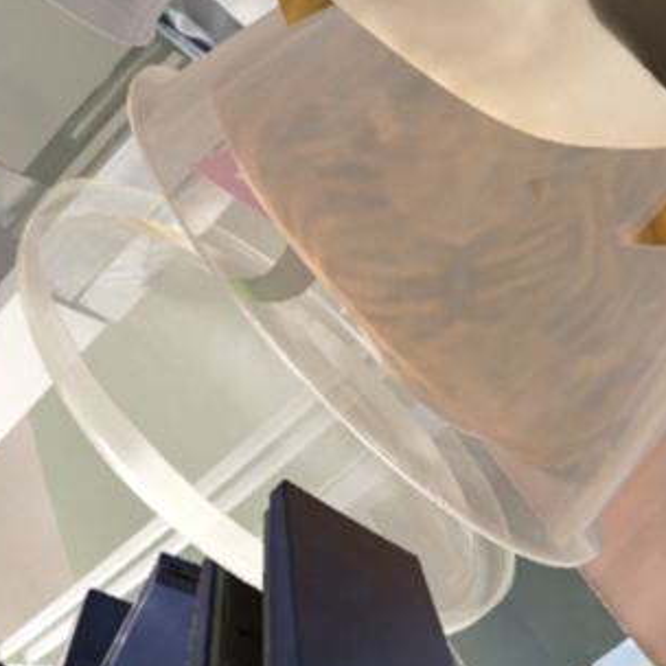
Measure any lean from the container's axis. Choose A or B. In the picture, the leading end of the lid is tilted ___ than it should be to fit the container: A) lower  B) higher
B
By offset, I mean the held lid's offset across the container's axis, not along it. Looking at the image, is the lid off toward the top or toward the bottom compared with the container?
It's off toward the top of the image.
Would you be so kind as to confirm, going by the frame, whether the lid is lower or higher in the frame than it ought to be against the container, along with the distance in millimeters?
Higher, 1.2 mm
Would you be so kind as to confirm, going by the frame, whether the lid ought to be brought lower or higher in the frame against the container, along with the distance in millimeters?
Lower, 1.2 mm
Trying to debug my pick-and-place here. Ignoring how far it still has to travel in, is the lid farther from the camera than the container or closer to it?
Farther
